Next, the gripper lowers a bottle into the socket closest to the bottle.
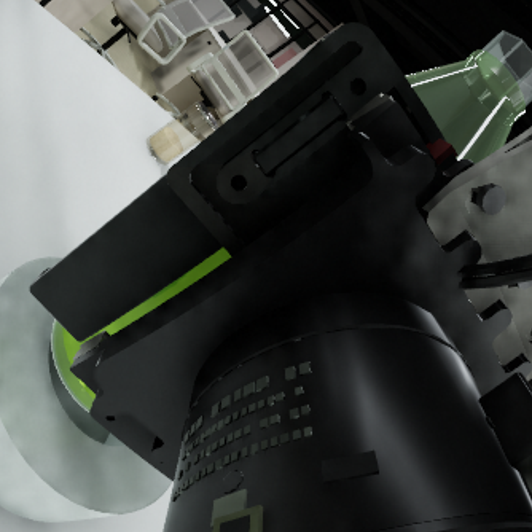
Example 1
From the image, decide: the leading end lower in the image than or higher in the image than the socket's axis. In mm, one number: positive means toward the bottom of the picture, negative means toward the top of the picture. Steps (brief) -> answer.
Leading end at (102, 362), socket at (103, 378)
Gap along the axis ≈ 3.9 mm
Pushed straight in, it lands at (96, 365)
Its miss has a component of 14.5 px toward the top of the picture
Scale that way ≈ 2.15 px/mm
Offset = 14.5 / 2.15 = 6.7 mm
Answer: -6.7
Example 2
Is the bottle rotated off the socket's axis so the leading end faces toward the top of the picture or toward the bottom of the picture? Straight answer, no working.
Down
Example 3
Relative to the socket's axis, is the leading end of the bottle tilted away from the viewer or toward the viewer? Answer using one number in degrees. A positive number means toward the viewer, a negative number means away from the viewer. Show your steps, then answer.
Leading end at (102, 362)
50 mm back along its center line: (188, 314)
If it were straight, that would be at (193, 319)
The difference has a component of 2.2 px toward the viewer
At about 1.05 px/mm, that's 2.2 / 1.05 = 2.1 mm
Its tail end leans asin(2.1 / 50) = 2° that way, so its leading end points away from the viewer
Answer: -2
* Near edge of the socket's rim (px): (57, 397)
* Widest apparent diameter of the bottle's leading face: 130 px
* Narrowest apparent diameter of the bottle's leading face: 83 px
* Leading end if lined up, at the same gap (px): (109, 375)
